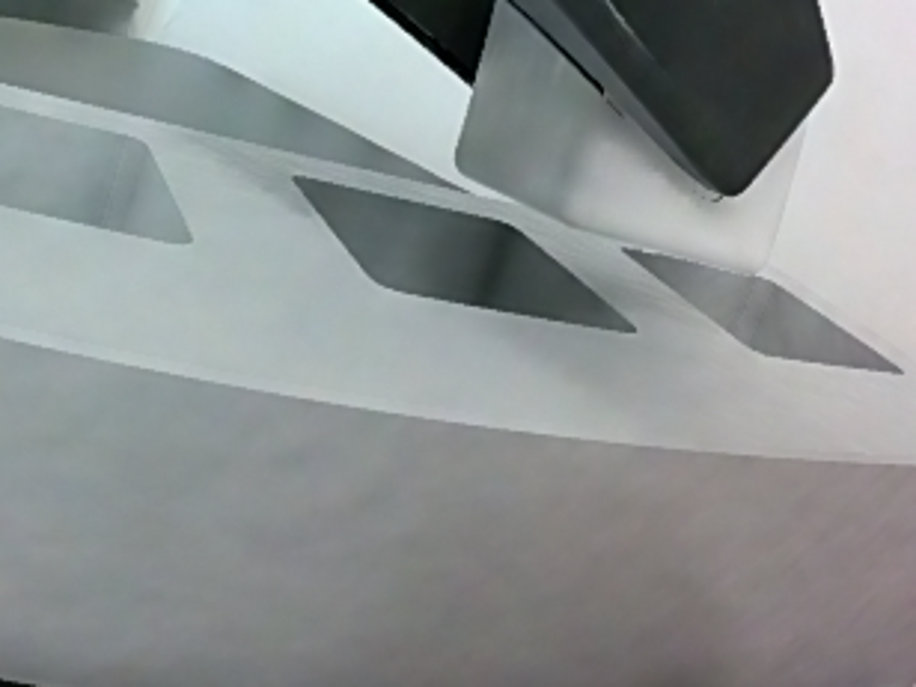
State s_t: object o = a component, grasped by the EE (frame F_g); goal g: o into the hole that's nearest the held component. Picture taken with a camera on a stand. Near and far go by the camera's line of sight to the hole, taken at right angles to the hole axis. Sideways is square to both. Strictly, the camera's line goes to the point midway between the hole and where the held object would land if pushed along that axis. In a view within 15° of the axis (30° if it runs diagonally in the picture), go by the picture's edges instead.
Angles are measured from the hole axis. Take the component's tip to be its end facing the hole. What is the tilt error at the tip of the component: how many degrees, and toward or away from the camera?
6.1° toward the camera
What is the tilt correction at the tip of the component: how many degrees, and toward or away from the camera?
6.1° away from the camera
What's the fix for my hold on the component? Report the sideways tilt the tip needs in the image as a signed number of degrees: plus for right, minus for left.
-1.9°
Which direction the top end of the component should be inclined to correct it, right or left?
It should be inclined to the right.
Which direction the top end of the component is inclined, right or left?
It is inclined to the left.
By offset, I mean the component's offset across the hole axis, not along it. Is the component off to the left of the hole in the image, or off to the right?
It's off to the right.
